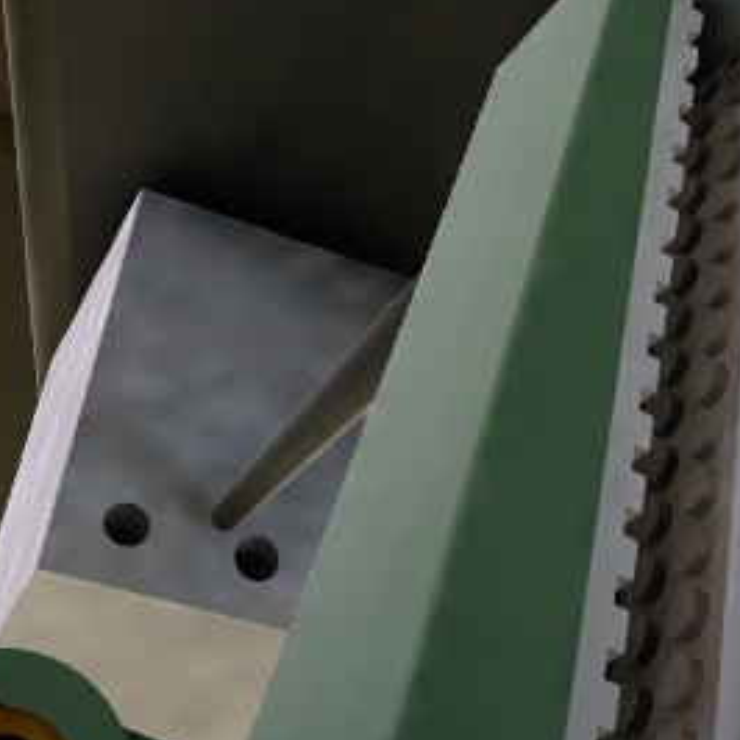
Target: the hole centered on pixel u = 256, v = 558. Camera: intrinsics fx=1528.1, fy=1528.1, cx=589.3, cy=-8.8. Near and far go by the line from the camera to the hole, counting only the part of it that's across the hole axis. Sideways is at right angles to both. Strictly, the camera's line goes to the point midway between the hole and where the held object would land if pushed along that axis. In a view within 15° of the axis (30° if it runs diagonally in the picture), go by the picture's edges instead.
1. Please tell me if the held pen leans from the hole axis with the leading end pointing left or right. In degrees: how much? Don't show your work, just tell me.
left, 5.8°

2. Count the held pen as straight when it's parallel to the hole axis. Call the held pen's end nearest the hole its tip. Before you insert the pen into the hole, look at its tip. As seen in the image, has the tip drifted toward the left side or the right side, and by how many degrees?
The left side, 5.8 degrees

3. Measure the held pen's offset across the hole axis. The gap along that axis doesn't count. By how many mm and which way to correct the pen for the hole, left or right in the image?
6.2 mm right

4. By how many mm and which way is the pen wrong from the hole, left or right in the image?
6.2 mm left
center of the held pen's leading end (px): (222, 519)
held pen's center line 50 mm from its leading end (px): (415, 323)
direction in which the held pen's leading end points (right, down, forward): [-0.54, 0.61, 0.58]
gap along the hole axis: 1.4 mm
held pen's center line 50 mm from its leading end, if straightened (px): (392, 273)
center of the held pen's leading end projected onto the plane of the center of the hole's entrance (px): (218, 524)
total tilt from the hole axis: 7.0°
